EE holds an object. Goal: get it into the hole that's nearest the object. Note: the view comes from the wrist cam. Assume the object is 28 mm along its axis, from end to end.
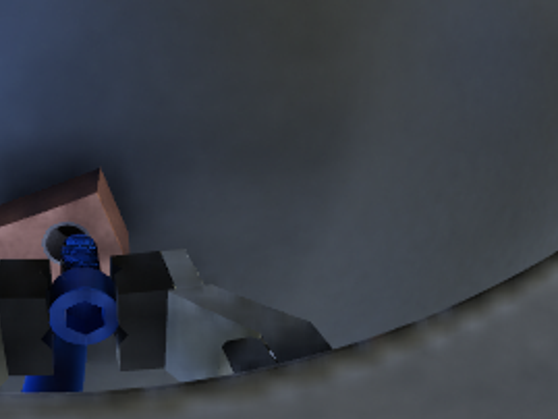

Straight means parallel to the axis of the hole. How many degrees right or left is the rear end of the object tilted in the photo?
6° right.
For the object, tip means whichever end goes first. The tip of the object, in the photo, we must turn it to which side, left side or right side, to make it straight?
right
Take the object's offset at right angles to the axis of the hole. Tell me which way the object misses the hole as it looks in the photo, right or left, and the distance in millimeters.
Right, 2.9 millimeters
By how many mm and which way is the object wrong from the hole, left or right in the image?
2.9 mm right
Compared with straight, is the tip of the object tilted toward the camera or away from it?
The tip is tilted 3° toward the camera.
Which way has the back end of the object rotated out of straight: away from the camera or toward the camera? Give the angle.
Away from the camera, 3°
